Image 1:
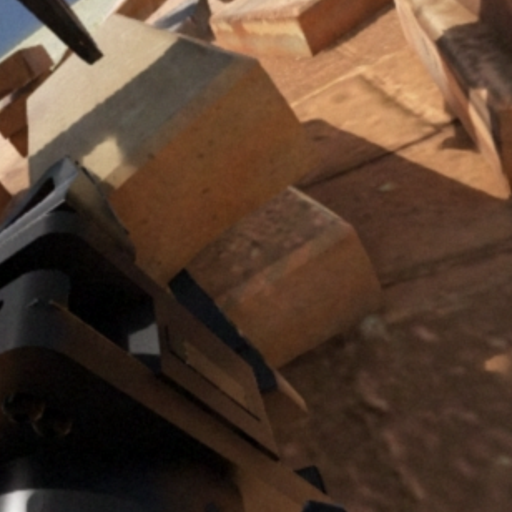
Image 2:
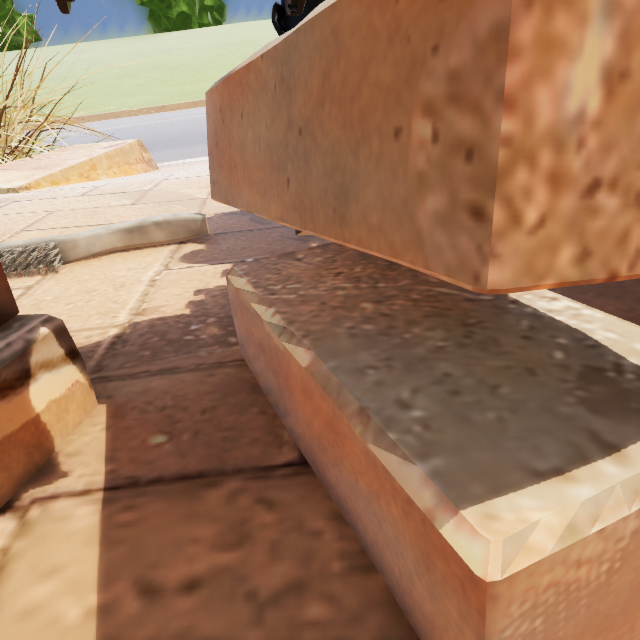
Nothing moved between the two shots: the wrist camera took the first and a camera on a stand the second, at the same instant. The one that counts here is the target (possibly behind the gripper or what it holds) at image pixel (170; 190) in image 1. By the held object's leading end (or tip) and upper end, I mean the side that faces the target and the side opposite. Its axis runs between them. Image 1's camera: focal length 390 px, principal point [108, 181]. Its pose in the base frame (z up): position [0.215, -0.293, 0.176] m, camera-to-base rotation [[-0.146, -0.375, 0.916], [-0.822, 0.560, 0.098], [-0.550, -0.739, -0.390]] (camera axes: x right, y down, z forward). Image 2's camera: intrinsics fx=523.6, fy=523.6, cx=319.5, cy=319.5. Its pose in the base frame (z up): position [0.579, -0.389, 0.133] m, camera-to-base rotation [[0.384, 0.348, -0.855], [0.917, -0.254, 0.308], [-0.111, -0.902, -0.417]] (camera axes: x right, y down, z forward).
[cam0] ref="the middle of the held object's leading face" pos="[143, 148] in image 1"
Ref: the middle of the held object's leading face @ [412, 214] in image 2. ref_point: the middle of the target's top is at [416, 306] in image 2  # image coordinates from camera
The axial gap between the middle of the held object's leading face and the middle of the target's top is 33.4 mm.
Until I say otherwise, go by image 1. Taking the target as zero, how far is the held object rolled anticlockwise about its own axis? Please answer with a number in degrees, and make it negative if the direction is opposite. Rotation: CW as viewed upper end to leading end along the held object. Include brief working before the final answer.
Across its leading end, its midline runs from [84, 201] to [208, 90]
Matched to the target, that would run from [84, 202] to [207, 90]
So it's rolled about 1° clockwise
Final answer: -1
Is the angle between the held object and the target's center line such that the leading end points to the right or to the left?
Right
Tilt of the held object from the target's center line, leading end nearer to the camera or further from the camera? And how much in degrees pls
Further, 5°
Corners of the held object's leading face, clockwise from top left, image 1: [68, 143], [156, 60], [327, 159], [118, 326]
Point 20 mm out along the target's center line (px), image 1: [154, 166]
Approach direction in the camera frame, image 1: [0.55, 0.74, 0.39]
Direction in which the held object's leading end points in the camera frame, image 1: [0.65, 0.61, 0.45]
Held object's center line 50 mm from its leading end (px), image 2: [419, 47]
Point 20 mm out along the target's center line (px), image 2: [414, 252]
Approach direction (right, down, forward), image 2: [0.11, 0.90, 0.42]
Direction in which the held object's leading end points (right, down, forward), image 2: [0.01, 0.96, 0.29]
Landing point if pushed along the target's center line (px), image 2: [415, 307]
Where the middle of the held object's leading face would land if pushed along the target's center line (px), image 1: [171, 189]
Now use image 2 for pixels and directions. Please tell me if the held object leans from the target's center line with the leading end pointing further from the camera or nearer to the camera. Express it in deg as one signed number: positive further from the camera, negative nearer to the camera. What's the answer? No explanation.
-9
